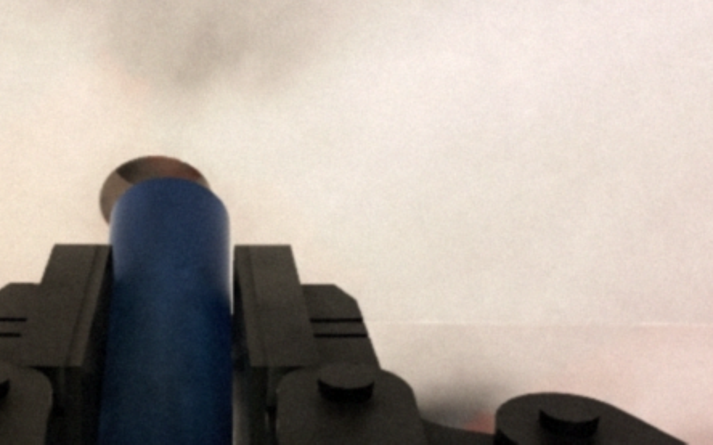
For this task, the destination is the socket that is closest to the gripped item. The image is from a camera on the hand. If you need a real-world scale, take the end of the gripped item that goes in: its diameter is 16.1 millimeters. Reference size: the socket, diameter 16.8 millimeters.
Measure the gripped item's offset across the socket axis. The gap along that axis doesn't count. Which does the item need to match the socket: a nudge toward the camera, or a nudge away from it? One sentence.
It needs a nudge away from the camera.
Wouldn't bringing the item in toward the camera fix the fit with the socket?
No
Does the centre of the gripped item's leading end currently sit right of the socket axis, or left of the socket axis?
right
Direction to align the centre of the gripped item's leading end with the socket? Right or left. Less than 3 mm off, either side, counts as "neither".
neither
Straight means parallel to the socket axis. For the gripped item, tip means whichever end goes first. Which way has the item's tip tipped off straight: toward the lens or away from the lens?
Toward the lens, by 3.3°.
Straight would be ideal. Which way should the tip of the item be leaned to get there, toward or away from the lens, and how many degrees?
Away from the lens, 3.3°
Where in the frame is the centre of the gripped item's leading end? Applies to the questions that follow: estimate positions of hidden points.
(170, 220)
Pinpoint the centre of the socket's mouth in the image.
(156, 202)
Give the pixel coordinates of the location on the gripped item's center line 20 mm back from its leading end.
(165, 332)
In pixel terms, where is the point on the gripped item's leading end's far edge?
(168, 264)
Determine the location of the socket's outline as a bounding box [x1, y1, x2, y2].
[100, 156, 213, 246]
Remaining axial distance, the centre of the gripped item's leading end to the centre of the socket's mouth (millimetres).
17 mm
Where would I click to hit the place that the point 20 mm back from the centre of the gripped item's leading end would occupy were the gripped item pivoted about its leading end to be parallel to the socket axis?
(165, 326)
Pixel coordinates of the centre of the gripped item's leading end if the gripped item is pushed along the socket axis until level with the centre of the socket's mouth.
(174, 144)
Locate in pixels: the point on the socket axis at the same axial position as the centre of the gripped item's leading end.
(151, 280)
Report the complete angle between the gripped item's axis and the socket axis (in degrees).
3.3
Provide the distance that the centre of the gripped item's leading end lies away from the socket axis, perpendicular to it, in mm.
11
